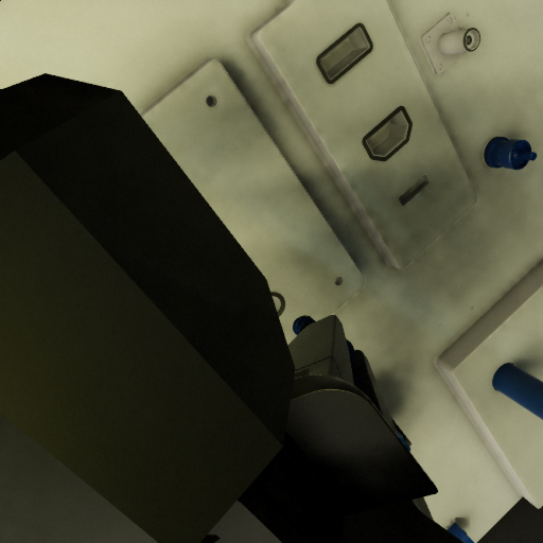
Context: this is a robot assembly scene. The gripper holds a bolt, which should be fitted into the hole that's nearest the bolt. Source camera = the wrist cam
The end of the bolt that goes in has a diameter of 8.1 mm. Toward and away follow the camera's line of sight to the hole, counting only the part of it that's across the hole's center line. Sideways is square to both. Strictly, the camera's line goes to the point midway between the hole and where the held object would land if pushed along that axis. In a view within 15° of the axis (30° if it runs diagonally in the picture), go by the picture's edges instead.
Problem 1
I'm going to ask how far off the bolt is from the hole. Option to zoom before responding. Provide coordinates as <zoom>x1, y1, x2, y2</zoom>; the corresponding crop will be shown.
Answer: <zoom>220, 260, 330, 370</zoom>
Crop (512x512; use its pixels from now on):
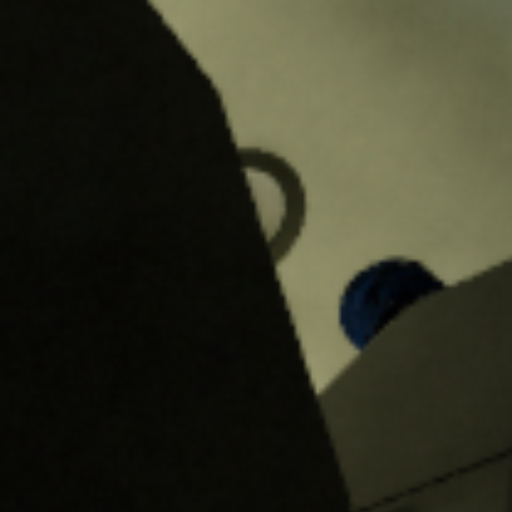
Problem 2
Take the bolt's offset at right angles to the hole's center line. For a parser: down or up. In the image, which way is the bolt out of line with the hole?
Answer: up
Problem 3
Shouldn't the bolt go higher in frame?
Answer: No
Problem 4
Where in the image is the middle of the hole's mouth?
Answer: [240, 216]
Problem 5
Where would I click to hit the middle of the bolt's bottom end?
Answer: [387, 304]
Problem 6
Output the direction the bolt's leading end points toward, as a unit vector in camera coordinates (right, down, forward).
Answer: [-0.30, -0.24, 0.92]
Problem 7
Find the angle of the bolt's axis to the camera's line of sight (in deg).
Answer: 29 degrees
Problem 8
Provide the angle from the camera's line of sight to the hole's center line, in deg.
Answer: 31 degrees
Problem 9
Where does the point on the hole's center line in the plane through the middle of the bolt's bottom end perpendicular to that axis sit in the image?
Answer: [378, 350]
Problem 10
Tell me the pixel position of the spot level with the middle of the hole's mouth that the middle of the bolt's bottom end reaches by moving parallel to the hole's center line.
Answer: [247, 175]
